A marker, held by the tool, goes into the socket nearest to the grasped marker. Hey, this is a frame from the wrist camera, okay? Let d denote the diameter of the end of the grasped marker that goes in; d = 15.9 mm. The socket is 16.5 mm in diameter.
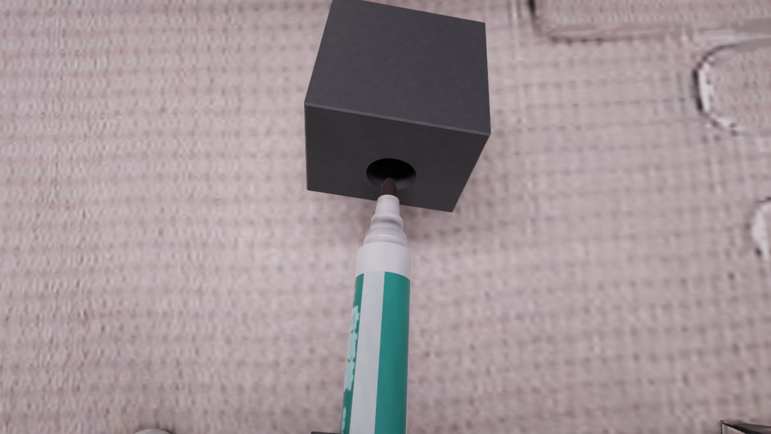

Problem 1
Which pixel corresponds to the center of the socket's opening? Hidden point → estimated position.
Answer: (391, 175)

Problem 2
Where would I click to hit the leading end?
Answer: (389, 179)

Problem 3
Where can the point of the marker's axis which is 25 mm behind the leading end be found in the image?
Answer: (385, 248)

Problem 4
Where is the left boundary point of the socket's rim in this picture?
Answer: (366, 172)

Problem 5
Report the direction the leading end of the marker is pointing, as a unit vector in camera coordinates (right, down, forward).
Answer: [0.06, -0.86, 0.51]

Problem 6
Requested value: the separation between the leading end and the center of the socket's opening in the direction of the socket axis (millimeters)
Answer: 2.2

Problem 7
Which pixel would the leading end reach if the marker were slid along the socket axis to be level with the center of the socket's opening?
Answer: (390, 173)

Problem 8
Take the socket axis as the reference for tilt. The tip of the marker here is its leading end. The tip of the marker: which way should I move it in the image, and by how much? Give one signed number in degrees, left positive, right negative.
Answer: -2°

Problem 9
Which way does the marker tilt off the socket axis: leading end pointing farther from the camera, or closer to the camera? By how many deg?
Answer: 2° closer

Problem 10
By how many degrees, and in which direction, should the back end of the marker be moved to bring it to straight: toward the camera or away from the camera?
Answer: 2°, toward the camera

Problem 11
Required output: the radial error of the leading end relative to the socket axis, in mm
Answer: 0.7
